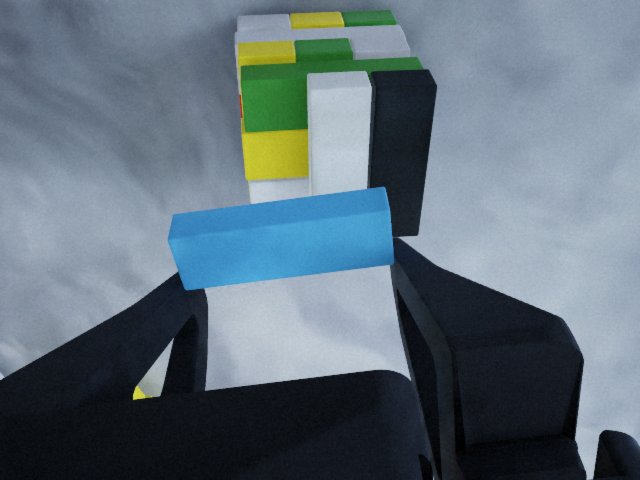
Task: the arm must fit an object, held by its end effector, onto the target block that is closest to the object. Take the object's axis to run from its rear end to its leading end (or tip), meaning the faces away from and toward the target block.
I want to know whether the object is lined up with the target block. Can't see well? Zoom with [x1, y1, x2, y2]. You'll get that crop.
[140, 0, 500, 360]
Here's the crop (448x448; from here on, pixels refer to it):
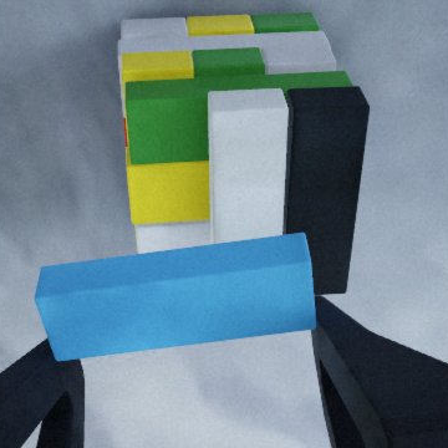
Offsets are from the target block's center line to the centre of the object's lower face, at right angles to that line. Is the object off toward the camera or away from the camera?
toward the camera
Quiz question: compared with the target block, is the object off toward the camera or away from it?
Toward it
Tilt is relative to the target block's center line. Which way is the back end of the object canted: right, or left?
It's canted left.
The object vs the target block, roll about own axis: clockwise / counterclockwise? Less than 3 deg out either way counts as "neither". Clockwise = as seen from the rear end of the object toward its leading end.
Counterclockwise
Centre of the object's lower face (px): (178, 281)
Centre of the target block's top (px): (169, 194)
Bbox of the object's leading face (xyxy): [40, 230, 310, 328]
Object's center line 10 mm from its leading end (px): (178, 314)
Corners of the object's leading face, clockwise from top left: (40, 265), (305, 230), (310, 297), (61, 328)
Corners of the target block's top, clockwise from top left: (124, 166), (209, 160), (211, 221), (131, 226)
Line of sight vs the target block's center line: 32 deg
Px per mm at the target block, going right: 4.2
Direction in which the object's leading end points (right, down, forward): [-0.04, -0.62, 0.78]
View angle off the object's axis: 37 deg
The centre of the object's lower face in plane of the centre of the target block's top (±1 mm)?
No
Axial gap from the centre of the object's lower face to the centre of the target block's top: 39.1 mm
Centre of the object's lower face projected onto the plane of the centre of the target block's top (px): (169, 177)
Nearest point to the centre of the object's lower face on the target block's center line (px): (178, 299)
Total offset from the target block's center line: 4.5 mm
